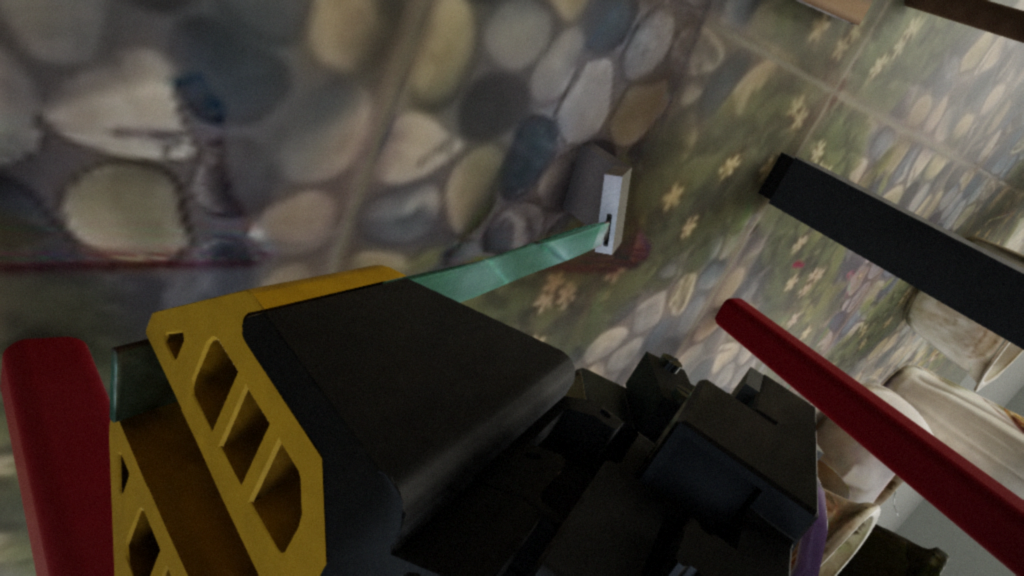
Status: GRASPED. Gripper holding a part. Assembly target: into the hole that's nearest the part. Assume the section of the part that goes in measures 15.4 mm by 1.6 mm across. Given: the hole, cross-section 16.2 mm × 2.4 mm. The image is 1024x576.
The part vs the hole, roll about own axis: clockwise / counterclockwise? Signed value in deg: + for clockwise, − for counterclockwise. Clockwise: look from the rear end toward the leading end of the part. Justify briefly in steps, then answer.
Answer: Across its leading end, its midline runs from x=599, y=245 to x=609, y=220
Matched to the hole, that would run from x=602, y=246 to x=606, y=220
So it's rolled about 12° clockwise
Final answer: 12
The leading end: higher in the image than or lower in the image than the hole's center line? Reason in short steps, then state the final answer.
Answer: Leading end at x=604, y=233, hole at x=607, y=230
Gap along the axis ≈ 1.3 mm
Pushed straight in, it lands at x=604, y=233
Its miss has a component of 3.0 px down in the image
Scale that way ≈ 1.75 px/mm
Offset = 3.0 / 1.75 = 1.7 mm
Final answer: lower
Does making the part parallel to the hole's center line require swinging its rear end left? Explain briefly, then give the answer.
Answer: Leading end at x=604, y=233
50 mm back along its center line: x=576, y=242
If it were straight, that would be at x=583, y=257
The difference has a component of 8.3 px left
At about 2.0 px/mm, that's 8.3 / 2.0 = 4.2 mm
Its rear end leans asin(4.2 / 50) = 5° that way, so its leading end points right
Final answer: no
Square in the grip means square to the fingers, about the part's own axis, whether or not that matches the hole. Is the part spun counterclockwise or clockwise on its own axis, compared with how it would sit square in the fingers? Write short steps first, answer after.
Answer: Across its leading end, its midline runs from x=599, y=245 to x=609, y=220
Square in the fingers, that would run from x=597, y=244 to x=611, y=221
So it's rolled about 10° counterclockwise
Final answer: counterclockwise
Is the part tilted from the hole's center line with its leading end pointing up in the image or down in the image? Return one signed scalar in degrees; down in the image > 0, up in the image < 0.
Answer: 8
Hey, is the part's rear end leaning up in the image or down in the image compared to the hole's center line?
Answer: up
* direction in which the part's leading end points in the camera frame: [0.40, -0.16, 0.90]
